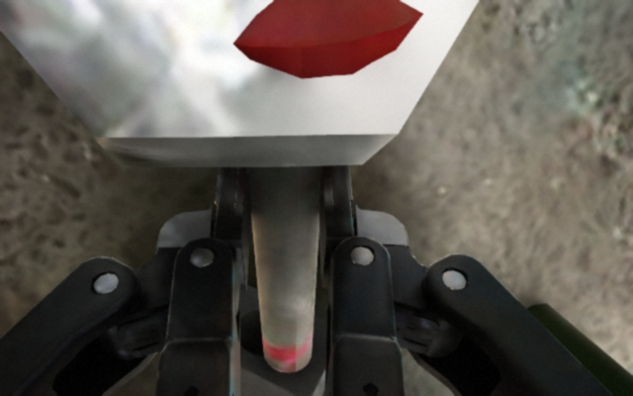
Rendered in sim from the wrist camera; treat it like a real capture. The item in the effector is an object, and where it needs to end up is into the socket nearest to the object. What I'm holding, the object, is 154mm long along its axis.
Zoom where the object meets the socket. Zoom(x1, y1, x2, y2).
zoom(160, 156, 400, 396)
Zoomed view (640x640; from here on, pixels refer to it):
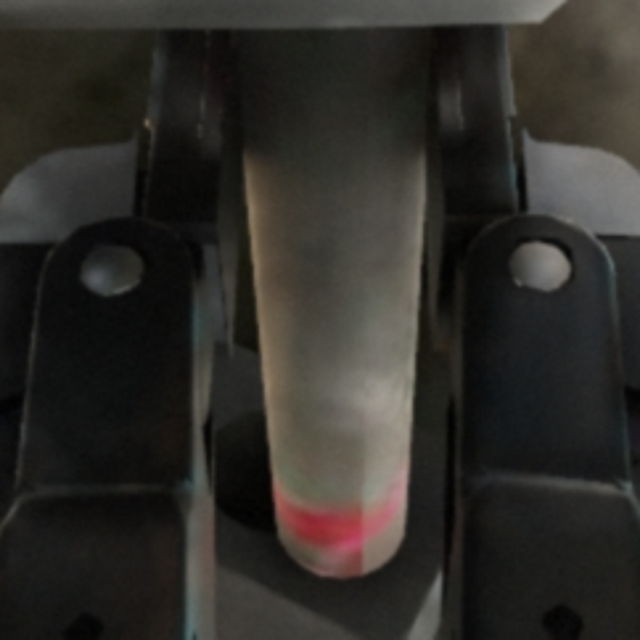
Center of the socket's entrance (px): [274, 469]
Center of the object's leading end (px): [340, 520]
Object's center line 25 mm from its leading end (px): [337, 422]
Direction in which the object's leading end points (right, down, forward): [-0.02, 0.74, 0.68]
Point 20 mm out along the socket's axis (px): [282, 389]
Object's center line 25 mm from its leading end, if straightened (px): [357, 420]
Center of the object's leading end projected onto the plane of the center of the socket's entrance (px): [340, 524]

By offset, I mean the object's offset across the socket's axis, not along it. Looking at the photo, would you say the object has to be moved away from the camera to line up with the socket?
Yes

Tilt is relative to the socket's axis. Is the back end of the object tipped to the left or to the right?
left

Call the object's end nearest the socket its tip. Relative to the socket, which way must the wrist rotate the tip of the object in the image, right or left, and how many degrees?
Left, 6 degrees

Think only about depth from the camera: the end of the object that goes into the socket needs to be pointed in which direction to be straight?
Toward the camera

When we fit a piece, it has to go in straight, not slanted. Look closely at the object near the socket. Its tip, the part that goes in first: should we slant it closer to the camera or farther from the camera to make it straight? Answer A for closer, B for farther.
A
